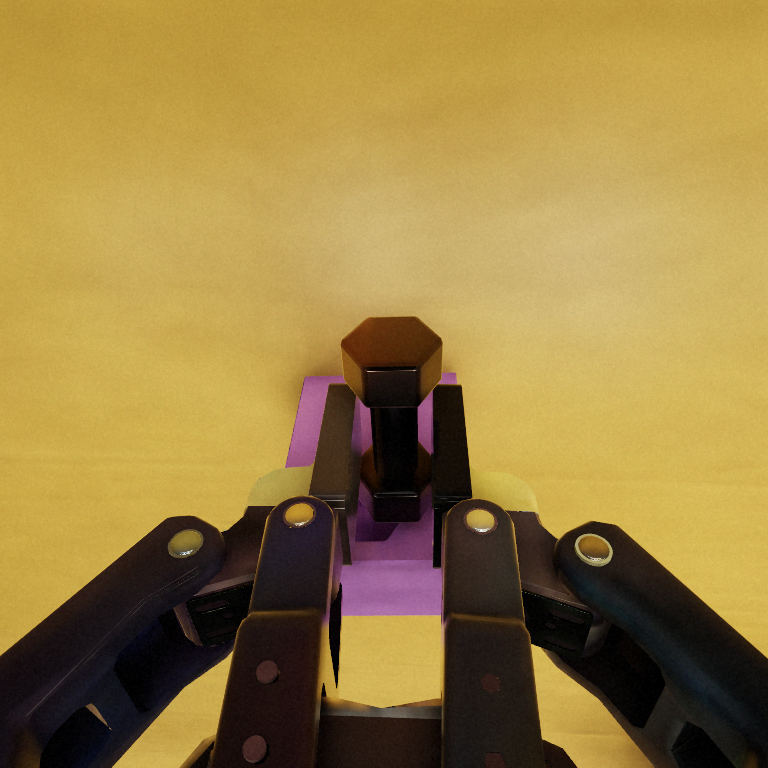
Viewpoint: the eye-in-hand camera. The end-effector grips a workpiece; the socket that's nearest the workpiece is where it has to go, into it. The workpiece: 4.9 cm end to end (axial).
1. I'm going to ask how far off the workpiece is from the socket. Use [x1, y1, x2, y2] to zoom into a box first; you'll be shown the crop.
[260, 280, 590, 610]
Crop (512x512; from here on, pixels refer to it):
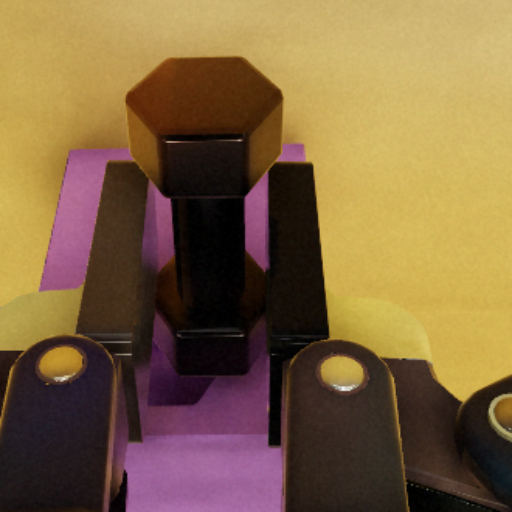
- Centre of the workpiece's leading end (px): [212, 335]
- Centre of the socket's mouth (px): [156, 344]
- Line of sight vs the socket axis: 40°
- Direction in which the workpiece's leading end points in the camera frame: [0.04, 0.78, 0.62]
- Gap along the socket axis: 1.5 mm
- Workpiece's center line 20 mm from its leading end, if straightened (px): [207, 249]
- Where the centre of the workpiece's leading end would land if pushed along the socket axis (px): [213, 341]
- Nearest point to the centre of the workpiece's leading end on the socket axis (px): [155, 338]
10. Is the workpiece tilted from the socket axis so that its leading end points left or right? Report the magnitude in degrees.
1° left
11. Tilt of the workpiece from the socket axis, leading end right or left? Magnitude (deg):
1° left
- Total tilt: 1°
